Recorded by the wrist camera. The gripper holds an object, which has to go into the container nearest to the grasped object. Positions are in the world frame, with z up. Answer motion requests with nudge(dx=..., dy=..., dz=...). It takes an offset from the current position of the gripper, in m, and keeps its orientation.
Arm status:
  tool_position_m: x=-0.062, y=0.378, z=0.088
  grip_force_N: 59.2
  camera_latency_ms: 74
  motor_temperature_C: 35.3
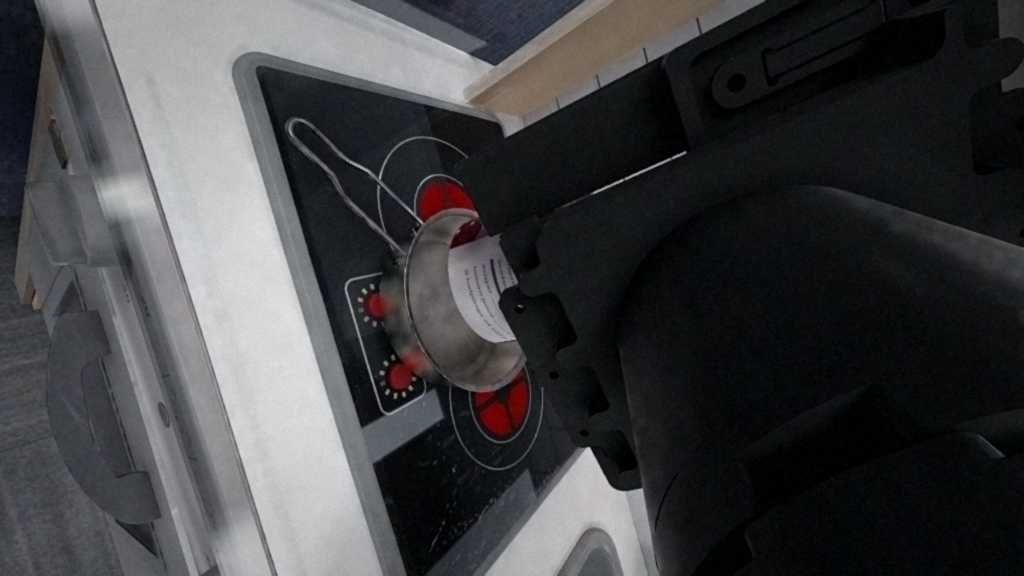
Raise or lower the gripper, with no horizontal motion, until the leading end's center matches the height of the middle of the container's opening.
nudge(dx=0.000, dy=0.000, dz=-0.015)

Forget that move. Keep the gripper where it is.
nudge(dx=0.000, dy=0.000, dz=0.000)
